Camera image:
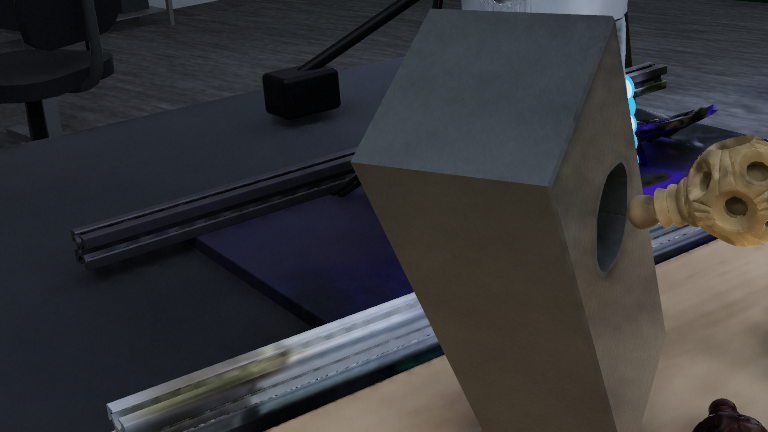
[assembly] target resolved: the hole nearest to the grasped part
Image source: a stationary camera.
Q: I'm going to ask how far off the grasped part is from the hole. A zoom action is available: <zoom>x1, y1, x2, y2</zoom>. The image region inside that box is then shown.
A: <zoom>488, 40, 768, 320</zoom>
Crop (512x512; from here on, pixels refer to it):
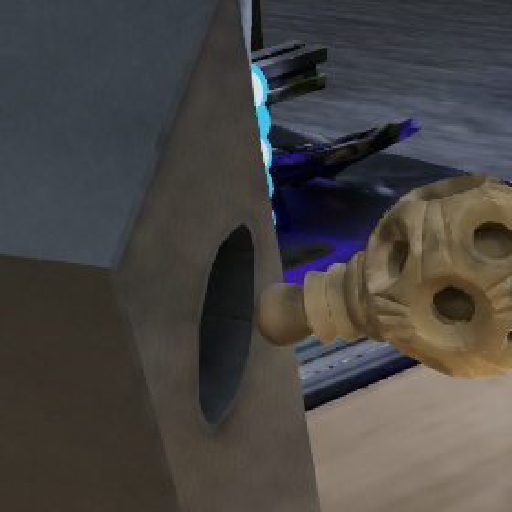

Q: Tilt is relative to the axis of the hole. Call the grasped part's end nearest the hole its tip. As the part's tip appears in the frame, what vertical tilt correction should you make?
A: Tip tilted up

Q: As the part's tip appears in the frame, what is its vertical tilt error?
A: Tip tilted down

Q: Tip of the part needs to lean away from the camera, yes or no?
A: No

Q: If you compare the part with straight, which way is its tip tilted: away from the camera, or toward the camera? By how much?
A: Away from the camera, 10 degrees

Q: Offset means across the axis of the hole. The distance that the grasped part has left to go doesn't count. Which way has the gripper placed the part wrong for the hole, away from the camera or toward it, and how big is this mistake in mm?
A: Away from the camera, 2.4 mm.

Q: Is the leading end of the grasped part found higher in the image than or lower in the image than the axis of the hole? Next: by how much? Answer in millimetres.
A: higher, 0.8 mm
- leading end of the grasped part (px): [257, 320]
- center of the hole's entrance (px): [227, 323]
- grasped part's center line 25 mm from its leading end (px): [467, 275]
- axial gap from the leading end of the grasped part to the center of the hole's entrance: 2.8 mm
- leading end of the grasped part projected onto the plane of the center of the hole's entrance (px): [234, 317]
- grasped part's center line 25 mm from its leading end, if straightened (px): [478, 349]
